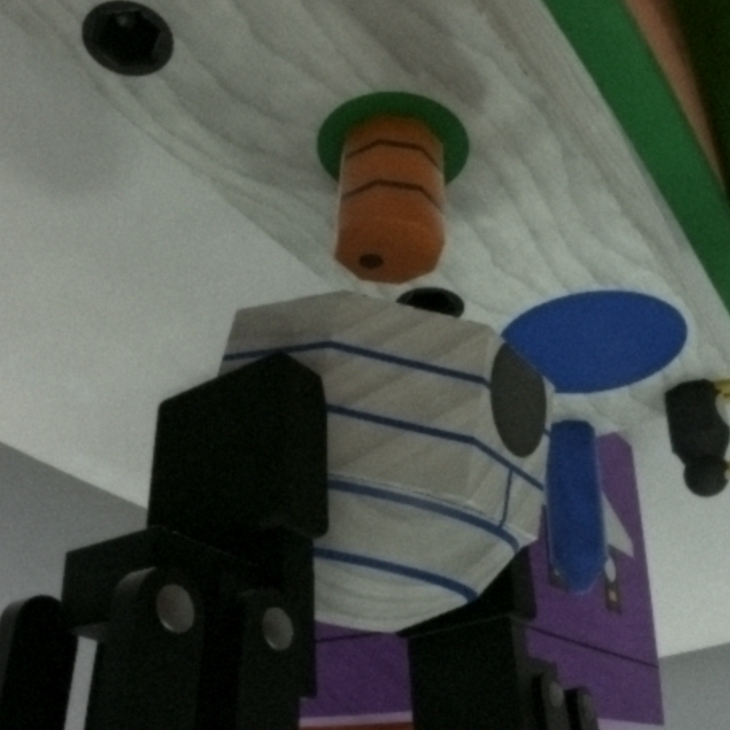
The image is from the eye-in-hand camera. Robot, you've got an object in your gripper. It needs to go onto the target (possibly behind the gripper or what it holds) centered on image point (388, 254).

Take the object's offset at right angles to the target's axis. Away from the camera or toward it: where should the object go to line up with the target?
Away from it
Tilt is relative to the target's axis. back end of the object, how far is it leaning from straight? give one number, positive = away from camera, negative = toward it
+7.3°
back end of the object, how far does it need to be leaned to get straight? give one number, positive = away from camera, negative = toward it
-7.3°
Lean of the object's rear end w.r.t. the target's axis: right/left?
Left
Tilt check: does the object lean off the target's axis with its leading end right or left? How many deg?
9.4° right
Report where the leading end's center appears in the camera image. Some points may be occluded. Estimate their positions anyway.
(387, 372)
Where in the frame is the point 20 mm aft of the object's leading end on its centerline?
(356, 529)
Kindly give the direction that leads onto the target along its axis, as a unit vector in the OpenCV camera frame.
[-0.02, -0.78, 0.62]
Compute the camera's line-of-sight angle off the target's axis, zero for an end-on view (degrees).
51.9
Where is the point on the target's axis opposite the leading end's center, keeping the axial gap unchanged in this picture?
(385, 386)
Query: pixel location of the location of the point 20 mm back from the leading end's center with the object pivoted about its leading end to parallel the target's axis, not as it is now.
(385, 526)
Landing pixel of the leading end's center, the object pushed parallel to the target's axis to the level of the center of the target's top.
(390, 239)
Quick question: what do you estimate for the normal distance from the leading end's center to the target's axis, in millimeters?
3.5
